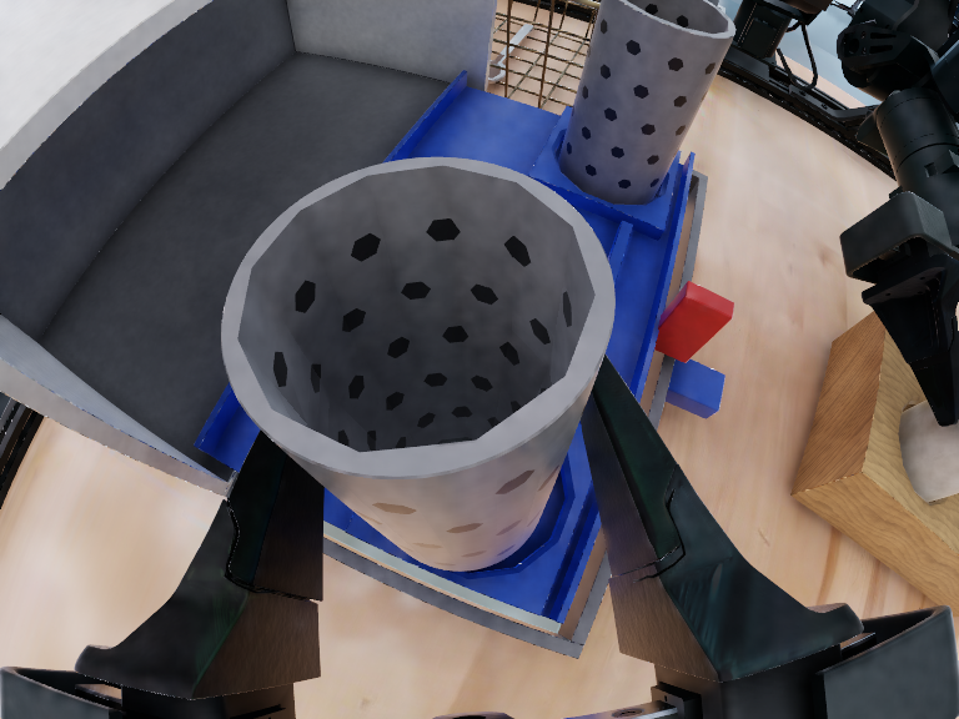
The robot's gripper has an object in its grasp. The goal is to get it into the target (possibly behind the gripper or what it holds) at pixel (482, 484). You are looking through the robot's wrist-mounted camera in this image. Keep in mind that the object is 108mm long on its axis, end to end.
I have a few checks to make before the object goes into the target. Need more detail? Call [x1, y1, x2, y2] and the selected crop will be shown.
[190, 140, 720, 670]
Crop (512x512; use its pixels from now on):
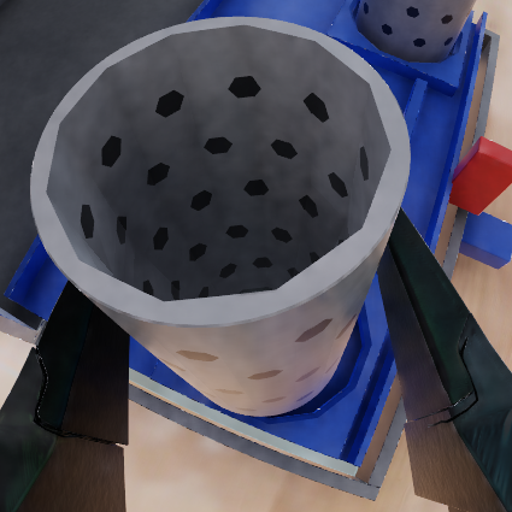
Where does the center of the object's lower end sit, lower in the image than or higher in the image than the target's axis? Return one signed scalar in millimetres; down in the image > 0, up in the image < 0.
1.9
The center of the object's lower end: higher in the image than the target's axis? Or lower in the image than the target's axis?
lower
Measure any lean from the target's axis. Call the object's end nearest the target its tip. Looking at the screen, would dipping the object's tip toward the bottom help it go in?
No
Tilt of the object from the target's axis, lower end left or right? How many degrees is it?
right, 6°
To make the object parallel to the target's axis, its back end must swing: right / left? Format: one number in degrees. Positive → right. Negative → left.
6
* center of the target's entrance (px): (282, 332)
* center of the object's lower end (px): (260, 334)
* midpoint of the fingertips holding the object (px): (238, 215)
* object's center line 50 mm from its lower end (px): (247, 282)
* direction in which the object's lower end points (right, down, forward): [0.03, 0.51, 0.86]
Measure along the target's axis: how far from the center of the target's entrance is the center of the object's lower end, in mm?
Unclear when looking along the axis: roughly 0 to 11 mm. A side view would help.
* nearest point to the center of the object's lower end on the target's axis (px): (283, 329)
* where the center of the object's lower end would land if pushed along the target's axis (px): (259, 337)
